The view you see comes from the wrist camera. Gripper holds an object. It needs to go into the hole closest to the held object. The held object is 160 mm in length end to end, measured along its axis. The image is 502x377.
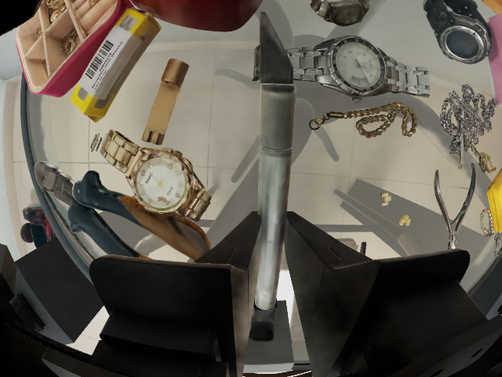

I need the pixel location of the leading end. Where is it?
(264, 313)
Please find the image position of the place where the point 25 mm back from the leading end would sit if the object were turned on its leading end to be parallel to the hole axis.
(266, 292)
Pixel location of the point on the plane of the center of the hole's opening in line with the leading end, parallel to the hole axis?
(262, 328)
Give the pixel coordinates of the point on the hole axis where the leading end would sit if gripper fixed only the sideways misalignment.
(263, 316)
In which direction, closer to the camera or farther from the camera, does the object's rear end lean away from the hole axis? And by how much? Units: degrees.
1° farther
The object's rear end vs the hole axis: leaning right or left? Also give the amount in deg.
1° left
